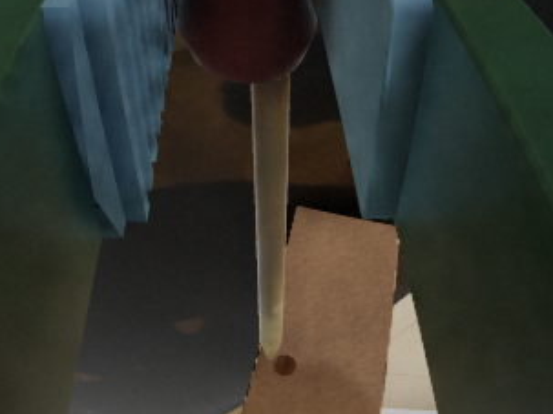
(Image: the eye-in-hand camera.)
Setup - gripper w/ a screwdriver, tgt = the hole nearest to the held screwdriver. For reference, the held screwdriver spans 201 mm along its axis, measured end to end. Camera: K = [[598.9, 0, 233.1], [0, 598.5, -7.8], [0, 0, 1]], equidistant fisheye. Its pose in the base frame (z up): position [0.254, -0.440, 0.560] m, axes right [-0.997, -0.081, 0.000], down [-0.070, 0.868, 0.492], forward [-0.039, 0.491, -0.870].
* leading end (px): (270, 356)
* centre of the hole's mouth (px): (284, 365)
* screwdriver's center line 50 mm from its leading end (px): (269, 274)
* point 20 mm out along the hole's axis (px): (295, 335)
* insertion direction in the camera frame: [-0.09, 0.87, 0.49]
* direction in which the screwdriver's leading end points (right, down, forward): [0.05, 0.84, 0.54]
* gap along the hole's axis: 5.4 mm
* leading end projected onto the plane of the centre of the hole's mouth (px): (268, 364)
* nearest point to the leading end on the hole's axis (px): (287, 357)
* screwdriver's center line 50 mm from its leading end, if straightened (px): (300, 263)
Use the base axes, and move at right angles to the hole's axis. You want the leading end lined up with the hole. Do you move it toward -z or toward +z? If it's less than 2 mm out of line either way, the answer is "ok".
ok
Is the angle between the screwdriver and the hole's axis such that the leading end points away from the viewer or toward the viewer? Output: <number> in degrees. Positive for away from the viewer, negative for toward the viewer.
6
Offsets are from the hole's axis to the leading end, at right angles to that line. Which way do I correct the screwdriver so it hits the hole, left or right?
right
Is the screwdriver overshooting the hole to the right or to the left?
left
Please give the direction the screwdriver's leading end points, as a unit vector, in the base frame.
[-0.14, 0.99, -0.06]
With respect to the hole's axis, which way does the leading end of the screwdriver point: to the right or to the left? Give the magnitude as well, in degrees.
right, 7°
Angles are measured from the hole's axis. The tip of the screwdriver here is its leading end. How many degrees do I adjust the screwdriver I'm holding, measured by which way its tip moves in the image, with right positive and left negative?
-7°
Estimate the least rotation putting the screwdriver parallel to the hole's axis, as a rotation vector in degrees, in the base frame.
[3, 0, -8]
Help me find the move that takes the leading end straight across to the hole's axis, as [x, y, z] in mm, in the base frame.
[-4.9, 0.0, 0.4]
